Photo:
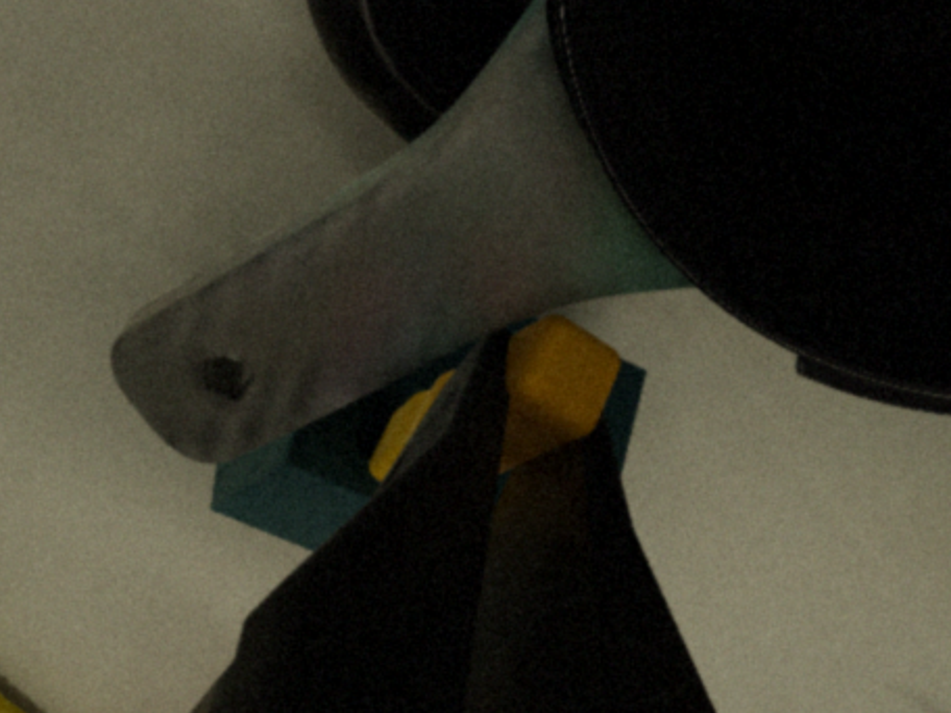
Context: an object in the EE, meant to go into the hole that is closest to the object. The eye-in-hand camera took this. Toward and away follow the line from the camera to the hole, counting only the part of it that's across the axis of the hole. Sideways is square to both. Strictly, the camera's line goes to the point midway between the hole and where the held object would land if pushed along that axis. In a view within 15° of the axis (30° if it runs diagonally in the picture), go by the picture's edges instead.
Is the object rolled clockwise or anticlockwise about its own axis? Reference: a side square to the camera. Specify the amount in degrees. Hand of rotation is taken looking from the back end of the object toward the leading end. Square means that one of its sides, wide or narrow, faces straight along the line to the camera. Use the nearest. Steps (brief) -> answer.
Across its leading end, its midline runs from (376, 442) to (434, 477)
Square to the camera, that would run from (389, 428) to (422, 491)
So it's rolled about 33° anticlockwise
Answer: 33 degrees anticlockwise
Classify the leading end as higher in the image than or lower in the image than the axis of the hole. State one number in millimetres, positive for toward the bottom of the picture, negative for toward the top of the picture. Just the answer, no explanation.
4.4
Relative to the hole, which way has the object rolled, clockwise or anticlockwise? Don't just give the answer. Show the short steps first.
Across its leading end, its midline runs from (376, 442) to (434, 477)
Matched to the hole, that would run from (375, 446) to (436, 473)
So it's rolled about 8° clockwise
Answer: clockwise
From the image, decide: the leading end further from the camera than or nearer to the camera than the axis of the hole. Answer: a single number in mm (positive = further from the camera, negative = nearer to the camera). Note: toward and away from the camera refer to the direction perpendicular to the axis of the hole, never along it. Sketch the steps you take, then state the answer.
Leading end at (406, 459), hole at (405, 426)
Gap along the axis ≈ 2.0 mm
Pushed straight in, it lands at (400, 462)
Its miss has a component of 22.2 px nearer to the camera
Scale that way ≈ 5.94 px/mm
Offset = 22.2 / 5.94 = 3.7 mm
Answer: -3.7
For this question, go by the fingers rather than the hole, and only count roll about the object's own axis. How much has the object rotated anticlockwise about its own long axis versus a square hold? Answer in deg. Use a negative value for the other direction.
-2
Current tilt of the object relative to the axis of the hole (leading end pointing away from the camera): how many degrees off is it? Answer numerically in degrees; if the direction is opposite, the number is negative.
0
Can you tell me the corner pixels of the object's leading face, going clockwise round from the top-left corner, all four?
(392, 410), (449, 446), (419, 509), (360, 474)
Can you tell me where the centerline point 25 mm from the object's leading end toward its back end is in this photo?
(477, 421)
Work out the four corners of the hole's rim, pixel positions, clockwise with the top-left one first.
(379, 368), (457, 403), (432, 484), (352, 449)
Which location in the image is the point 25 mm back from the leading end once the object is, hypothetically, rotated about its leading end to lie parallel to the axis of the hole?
(477, 420)
